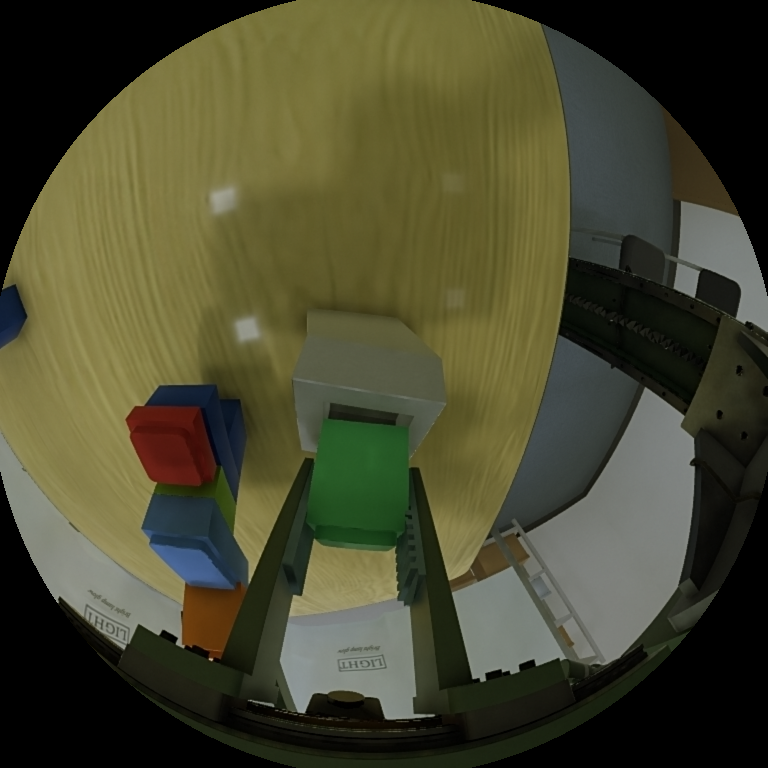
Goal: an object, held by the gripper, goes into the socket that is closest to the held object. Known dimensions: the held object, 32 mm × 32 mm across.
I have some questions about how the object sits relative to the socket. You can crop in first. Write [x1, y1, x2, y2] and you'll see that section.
[260, 350, 470, 560]
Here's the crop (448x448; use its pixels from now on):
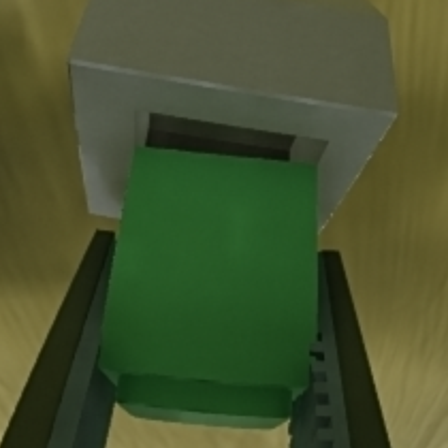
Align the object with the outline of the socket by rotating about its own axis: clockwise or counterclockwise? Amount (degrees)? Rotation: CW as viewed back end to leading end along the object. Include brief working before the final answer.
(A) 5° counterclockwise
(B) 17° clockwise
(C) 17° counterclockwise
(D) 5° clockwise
Across its leading end, its midline runs from (141, 187) to (303, 203)
Matched to the socket, that would run from (141, 184) to (301, 206)
So it's rolled about 5° counterclockwise
So: D
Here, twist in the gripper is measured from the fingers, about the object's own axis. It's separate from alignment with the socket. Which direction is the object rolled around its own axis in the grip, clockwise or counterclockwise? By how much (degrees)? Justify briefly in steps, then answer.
Across its leading end, its midline runs from (141, 187) to (303, 203)
Square in the fingers, that would run from (141, 187) to (303, 203)
So it's rolled about 0°
So: 0°
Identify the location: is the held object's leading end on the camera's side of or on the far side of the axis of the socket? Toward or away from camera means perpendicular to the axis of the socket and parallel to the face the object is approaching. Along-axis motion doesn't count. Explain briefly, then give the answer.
Leading end at (222, 196), socket at (220, 173)
Gap along the axis ≈ 3.3 mm
Pushed straight in, it lands at (223, 182)
Its miss has a component of 7.7 px away from the camera
Scale that way ≈ 2.47 px/mm
Offset = 7.7 / 2.47 = 3.1 mm
So: far side
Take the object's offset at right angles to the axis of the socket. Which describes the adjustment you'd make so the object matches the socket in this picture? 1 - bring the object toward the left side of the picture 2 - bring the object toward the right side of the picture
1
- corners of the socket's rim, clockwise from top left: (134, 109), (329, 140), (286, 221), (133, 198)
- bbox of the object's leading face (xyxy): [134, 144, 317, 235]
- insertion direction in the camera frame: [0.06, -0.76, 0.64]
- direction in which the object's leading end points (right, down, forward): [0.05, -0.77, 0.64]
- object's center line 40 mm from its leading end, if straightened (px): (201, 401)
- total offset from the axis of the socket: 3.2 mm
